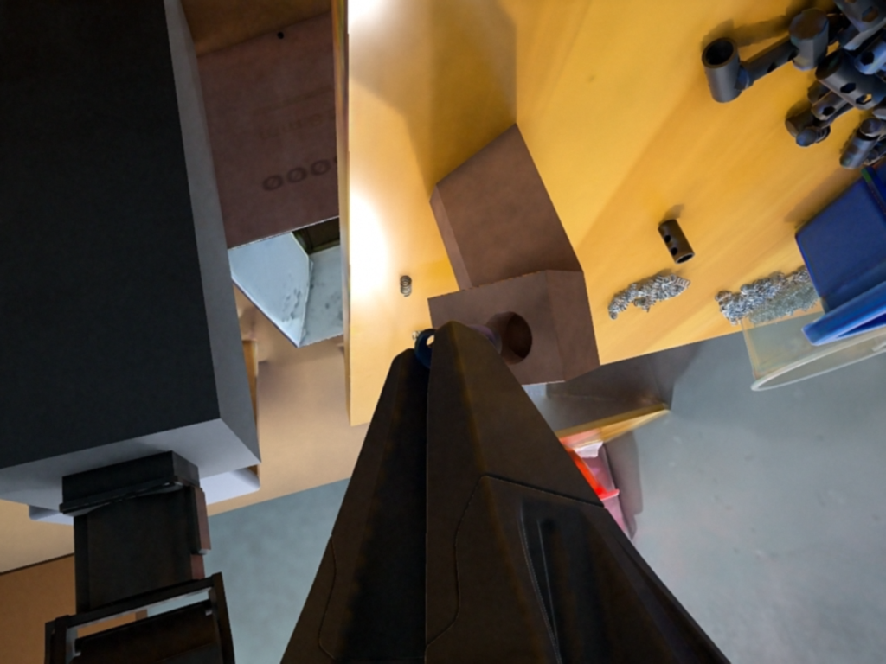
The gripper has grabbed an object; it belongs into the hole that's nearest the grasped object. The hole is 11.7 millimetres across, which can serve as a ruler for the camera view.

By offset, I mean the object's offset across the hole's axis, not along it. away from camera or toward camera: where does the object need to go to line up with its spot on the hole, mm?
toward camera, 3 mm
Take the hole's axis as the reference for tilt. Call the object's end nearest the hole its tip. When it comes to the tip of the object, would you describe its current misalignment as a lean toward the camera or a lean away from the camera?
Toward
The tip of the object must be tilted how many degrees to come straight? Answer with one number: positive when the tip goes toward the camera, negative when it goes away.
-5°
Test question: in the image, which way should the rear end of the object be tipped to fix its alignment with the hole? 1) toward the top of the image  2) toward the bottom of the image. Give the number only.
2
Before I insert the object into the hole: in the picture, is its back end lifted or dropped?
Lifted
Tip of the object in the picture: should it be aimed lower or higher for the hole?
higher
